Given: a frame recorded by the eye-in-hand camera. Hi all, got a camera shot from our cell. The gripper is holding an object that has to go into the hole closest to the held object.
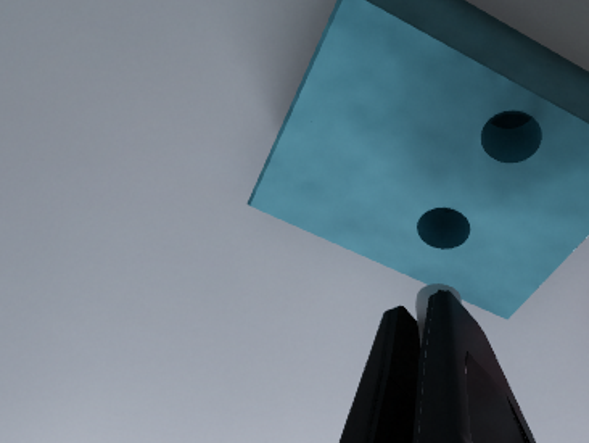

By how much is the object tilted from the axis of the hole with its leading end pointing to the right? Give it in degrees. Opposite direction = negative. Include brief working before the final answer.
Leading end at (438, 299)
10 mm back along its center line: (435, 346)
If it were straight, that would be at (434, 345)
The difference has a component of 0.8 px to the right
At about 6.3 px/mm, that's 0.8 / 6.3 = 0.1 mm
Its rear end leans asin(0.1 / 10) = 1° that way, so its leading end points to the left
Answer: -1
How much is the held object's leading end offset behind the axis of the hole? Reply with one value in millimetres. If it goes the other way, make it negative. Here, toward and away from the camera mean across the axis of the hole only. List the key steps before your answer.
Leading end at (438, 299), hole at (443, 228)
Gap along the axis ≈ 13.1 mm
Pushed straight in, it lands at (443, 248)
Its miss has a component of 20.0 px away from the viewer
Scale that way ≈ 4.09 px/mm
Offset = 20.0 / 4.09 = 4.9 mm
Answer: 4.9
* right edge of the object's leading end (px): (461, 301)
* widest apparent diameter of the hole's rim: 54 px
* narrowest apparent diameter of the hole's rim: 41 px
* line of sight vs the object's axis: 47 deg
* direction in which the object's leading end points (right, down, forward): [0.07, -0.63, 0.77]
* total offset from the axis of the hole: 4.9 mm
